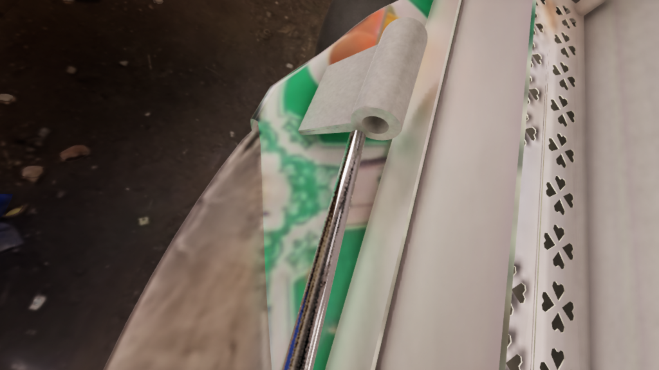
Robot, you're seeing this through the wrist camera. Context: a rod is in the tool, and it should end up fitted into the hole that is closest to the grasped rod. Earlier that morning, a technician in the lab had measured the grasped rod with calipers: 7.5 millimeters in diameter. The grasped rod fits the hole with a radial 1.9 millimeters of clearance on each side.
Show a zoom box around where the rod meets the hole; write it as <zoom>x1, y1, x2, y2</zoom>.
<zoom>310, 70, 420, 180</zoom>
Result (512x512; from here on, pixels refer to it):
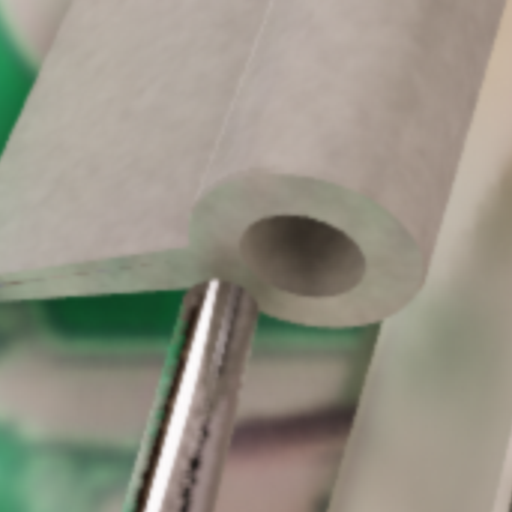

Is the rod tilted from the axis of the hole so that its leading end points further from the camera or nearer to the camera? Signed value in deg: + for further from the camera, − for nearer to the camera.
+14

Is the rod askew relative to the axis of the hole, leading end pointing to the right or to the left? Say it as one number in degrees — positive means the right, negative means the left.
-4

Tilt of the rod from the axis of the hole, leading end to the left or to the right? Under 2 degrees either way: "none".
Left

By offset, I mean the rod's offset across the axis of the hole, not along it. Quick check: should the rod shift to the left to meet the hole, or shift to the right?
It should shift to the right.

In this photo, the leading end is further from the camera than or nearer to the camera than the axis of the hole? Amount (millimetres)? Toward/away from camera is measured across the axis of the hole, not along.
Further, 8.3 mm
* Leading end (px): (220, 309)
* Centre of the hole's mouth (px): (301, 258)
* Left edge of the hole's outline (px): (239, 238)
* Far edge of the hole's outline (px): (287, 292)
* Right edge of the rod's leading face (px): (258, 319)
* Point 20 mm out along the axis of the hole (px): (235, 455)
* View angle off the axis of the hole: 55 degrees
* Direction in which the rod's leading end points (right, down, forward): [0.25, -0.83, 0.50]
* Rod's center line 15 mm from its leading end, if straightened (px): (171, 444)
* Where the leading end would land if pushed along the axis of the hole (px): (227, 288)
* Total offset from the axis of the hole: 10.0 mm
